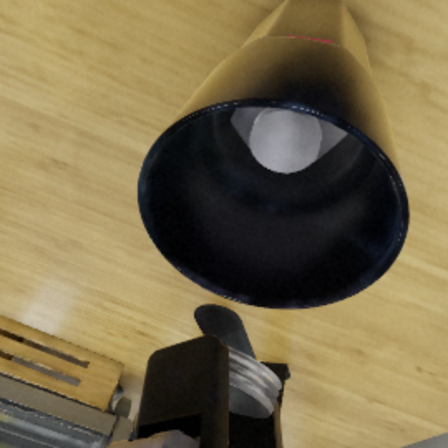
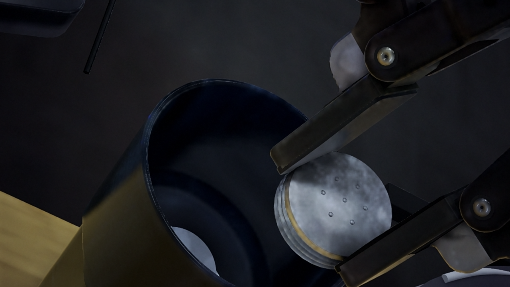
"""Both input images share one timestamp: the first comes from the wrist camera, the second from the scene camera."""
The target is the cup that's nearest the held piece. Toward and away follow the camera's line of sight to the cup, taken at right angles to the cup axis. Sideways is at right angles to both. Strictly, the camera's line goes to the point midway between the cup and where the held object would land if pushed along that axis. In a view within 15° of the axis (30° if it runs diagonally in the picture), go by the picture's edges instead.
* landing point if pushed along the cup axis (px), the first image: [250, 285]
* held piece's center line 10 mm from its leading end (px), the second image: [343, 200]
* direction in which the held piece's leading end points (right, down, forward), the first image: [0.40, -0.77, 0.49]
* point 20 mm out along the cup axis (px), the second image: [295, 151]
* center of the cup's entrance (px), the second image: [258, 185]
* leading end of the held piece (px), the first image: [231, 366]
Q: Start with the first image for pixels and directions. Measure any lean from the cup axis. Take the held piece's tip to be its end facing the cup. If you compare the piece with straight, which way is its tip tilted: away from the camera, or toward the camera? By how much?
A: Toward the camera, 9 degrees
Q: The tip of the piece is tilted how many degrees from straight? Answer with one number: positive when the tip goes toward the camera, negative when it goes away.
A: +9°
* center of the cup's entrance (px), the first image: [262, 229]
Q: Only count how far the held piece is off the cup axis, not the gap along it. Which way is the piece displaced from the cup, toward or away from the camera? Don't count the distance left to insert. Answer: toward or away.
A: away
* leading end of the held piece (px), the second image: [326, 215]
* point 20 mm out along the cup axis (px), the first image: [249, 282]
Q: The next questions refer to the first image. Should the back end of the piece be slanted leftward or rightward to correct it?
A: It should be slanted rightward.
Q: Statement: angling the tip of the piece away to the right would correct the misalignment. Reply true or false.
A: false
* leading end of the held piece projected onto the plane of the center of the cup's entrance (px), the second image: [265, 266]
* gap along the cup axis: 30.7 mm
